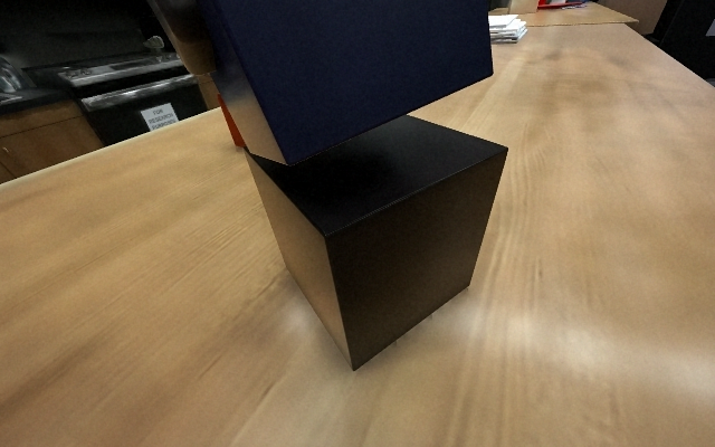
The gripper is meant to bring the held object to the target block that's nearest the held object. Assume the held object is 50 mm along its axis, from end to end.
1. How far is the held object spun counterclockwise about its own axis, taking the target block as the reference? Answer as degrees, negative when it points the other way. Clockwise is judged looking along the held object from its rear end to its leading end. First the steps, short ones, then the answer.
Across its leading end, its midline runs from (263,158) to (420,92)
Matched to the target block, that would run from (264,159) to (417,92)
So it's rolled about 3° clockwise
Answer: -3
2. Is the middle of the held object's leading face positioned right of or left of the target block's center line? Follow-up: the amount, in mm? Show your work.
Leading end at (350,122), target block at (362,146)
Gap along the axis ≈ 13.4 mm
Pushed straight on, it lands at (354,167)
Its miss has a component of 10.0 px left
Scale that way ≈ 3.13 px/mm
Offset = 10.0 / 3.13 = 3.2 mm
Answer: 3.2 mm left
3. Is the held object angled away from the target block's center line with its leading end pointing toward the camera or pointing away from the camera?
Toward
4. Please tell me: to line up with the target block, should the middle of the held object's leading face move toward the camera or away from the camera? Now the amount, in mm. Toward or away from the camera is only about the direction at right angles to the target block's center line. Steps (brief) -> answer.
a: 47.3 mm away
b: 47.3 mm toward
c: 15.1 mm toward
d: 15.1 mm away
Leading end at (350,122), target block at (362,146)
Gap along the axis ≈ 13.4 mm
Pushed straight on, it lands at (354,167)
Its miss has a component of 20.6 px toward the camera
Scale that way ≈ 1.36 px/mm
Offset = 20.6 / 1.36 = 15.1 mm
Answer: d
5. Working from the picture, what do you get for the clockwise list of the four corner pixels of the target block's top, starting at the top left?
(240,145), (380,105), (511,146), (324,237)
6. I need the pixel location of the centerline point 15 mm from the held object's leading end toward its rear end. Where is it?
(329,59)
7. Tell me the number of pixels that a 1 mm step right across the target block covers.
2.9
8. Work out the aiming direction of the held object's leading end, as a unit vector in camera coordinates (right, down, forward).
[0.32, 0.84, 0.43]
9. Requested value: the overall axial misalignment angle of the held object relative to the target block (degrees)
18
